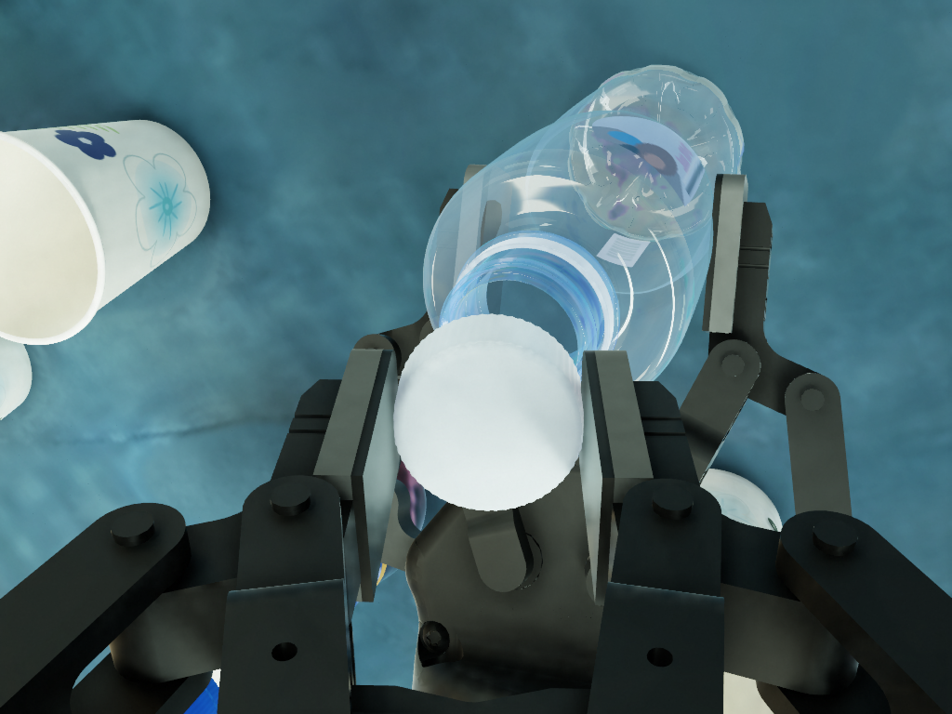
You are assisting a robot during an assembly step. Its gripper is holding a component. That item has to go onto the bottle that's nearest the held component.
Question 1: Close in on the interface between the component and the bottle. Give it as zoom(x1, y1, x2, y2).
zoom(320, 200, 660, 540)
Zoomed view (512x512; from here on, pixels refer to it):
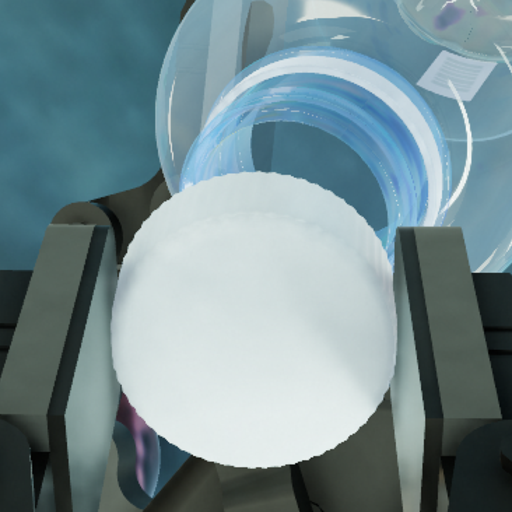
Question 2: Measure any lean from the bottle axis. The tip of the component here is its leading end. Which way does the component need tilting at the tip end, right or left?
Right
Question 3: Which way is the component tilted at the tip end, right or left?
Left
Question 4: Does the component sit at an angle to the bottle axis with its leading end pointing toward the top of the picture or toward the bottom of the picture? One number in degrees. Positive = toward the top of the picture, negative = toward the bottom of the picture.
1
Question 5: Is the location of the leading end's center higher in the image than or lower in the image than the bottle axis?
lower
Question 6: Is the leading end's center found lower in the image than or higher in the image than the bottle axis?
lower
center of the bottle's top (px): (288, 218)
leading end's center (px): (256, 299)
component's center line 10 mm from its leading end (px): (253, 340)
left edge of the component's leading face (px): (118, 297)
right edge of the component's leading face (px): (395, 301)
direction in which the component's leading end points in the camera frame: [0.04, -0.41, 0.91]
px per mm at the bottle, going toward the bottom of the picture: 7.8
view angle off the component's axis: 27 degrees
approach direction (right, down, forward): [0.30, -0.37, 0.88]
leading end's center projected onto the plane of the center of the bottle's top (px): (284, 260)
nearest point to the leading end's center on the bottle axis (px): (260, 255)
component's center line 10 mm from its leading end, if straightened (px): (229, 337)
